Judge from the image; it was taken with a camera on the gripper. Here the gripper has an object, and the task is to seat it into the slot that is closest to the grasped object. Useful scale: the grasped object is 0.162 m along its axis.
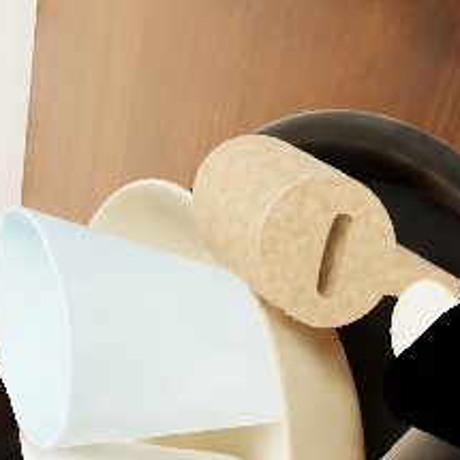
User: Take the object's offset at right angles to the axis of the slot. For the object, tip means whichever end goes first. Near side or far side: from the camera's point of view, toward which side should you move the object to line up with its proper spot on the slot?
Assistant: Far side

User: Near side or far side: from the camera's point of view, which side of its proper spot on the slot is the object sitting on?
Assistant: Near side

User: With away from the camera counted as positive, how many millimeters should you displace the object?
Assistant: 8.6 mm

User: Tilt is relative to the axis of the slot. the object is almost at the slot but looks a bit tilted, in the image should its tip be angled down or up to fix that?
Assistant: its tip should be angled down.

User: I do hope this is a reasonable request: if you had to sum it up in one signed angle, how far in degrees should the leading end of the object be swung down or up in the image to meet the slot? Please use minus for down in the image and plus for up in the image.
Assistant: -8.1°

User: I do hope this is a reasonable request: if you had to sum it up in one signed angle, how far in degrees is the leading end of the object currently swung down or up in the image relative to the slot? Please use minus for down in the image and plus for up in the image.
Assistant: +8.1°
